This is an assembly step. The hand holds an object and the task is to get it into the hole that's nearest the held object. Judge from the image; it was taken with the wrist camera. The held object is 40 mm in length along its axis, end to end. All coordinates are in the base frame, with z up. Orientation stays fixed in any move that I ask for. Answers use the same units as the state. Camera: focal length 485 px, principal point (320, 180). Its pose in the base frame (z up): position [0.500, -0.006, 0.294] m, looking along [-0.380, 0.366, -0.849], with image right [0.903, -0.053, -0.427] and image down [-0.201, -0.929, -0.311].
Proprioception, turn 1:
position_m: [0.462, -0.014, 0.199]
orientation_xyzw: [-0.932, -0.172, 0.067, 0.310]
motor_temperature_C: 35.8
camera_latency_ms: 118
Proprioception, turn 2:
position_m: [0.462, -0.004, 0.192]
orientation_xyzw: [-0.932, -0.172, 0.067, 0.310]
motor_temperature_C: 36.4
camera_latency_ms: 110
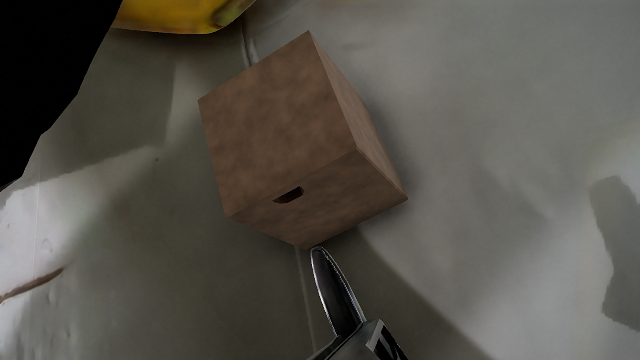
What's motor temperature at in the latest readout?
36.4 C
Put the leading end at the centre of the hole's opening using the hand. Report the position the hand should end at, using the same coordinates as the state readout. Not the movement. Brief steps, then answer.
Now at [0.462, -0.004, 0.192]
Move by [-0.011, 0.017, -0.007]
x: 0.462 - 0.011 = 0.451
y: -0.004 + 0.017 = 0.013
z: 0.192 - 0.007 = 0.185
=> [0.451, 0.013, 0.185]
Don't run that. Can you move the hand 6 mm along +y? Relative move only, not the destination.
[0.000, 0.006, 0.000]
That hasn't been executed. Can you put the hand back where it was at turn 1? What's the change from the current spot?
[0.000, -0.010, 0.007]
